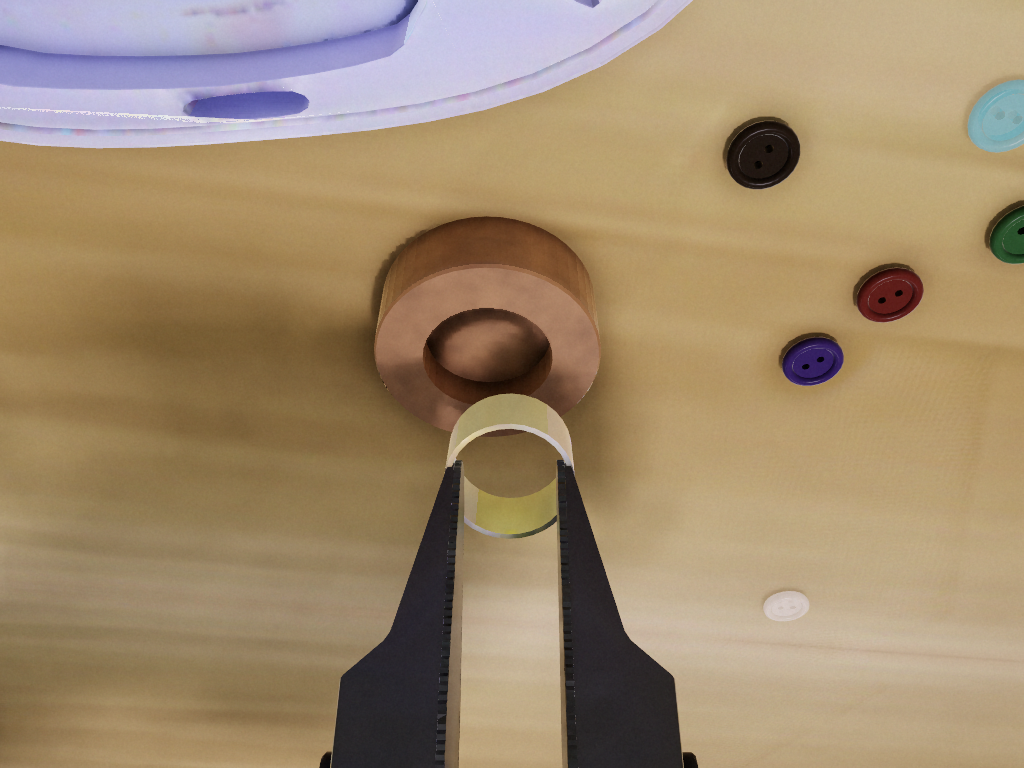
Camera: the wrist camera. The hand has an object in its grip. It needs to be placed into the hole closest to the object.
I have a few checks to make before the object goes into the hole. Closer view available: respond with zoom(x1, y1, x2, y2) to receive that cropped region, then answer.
zoom(330, 240, 710, 620)
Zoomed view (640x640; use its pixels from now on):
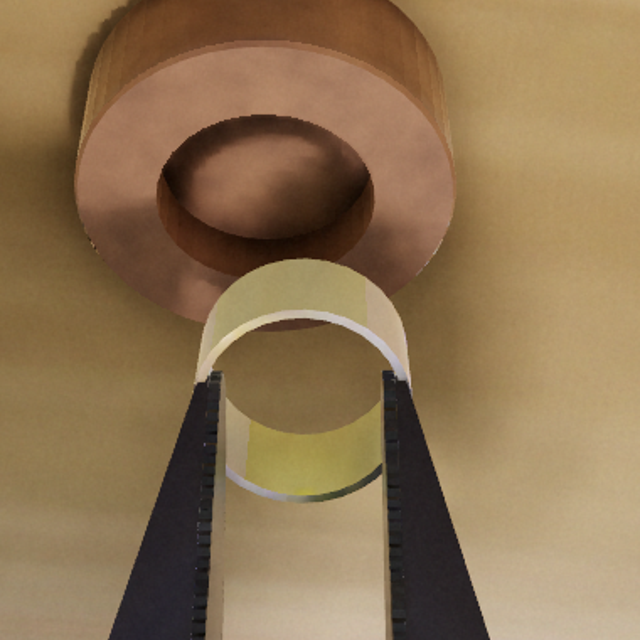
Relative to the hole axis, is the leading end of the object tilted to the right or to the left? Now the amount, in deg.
right, 1°
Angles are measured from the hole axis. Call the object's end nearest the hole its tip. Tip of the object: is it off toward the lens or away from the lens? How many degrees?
Away from the lens, 19°
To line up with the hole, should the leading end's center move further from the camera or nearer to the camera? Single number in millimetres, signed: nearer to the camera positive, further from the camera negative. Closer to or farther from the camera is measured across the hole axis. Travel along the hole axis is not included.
4.3
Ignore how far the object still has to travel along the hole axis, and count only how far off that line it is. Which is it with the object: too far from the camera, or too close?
Too far from the camera, 4.3 mm.
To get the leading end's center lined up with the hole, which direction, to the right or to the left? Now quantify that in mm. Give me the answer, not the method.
left, 3.9 mm
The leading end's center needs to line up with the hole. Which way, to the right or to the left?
left
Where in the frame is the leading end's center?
(304, 352)
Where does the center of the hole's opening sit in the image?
(265, 201)
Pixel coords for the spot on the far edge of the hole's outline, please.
(265, 280)
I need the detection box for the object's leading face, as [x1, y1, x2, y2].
[201, 258, 406, 441]
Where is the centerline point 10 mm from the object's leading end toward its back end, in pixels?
(302, 404)
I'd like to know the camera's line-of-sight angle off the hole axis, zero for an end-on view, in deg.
41°
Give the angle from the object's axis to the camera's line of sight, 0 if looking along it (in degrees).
27°
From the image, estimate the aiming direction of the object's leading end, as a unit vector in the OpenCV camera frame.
[0.01, -0.39, 0.92]
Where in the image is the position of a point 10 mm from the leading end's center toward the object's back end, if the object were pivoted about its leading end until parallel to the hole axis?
(304, 433)
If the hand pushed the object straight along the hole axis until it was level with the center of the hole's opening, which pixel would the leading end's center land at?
(303, 232)
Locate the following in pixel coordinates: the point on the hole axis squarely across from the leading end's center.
(263, 321)
